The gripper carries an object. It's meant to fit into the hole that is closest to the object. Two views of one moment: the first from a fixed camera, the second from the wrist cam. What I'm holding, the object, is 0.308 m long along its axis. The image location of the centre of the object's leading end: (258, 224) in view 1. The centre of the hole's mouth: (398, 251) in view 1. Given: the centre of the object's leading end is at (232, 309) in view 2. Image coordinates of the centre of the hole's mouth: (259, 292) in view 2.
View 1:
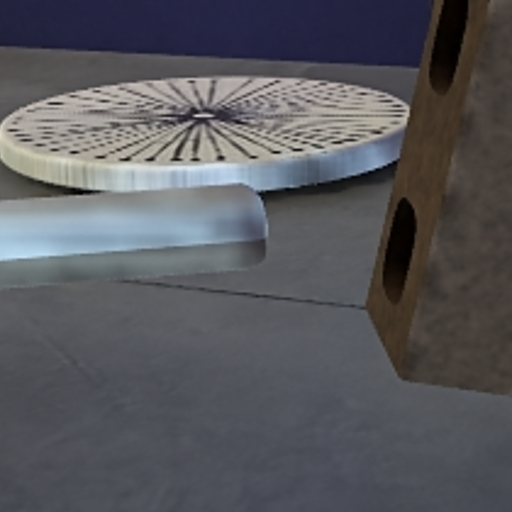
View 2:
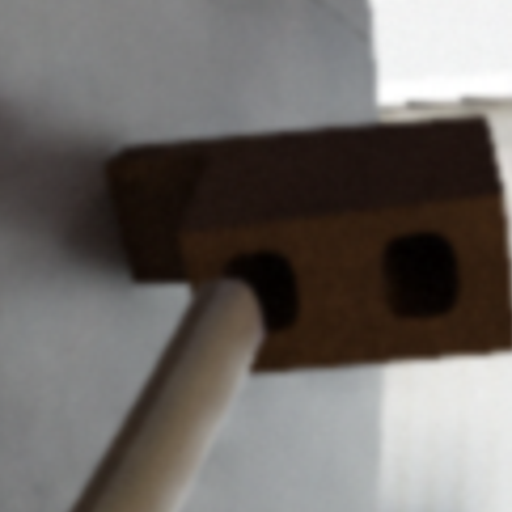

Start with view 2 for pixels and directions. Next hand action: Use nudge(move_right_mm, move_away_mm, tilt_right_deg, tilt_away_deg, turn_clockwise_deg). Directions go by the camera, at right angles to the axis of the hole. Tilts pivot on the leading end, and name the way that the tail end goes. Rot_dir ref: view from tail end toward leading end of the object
nudge(3.0, 4.4, 8, -13, 0)
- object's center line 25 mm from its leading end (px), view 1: (44, 246)
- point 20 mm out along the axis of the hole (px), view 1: (227, 224)
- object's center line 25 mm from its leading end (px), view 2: (163, 434)
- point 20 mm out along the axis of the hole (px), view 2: (241, 360)
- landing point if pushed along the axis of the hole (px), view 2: (247, 259)
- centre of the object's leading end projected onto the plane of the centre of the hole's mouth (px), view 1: (389, 245)
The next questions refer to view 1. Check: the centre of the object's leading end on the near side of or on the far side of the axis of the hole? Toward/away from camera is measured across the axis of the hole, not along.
far side
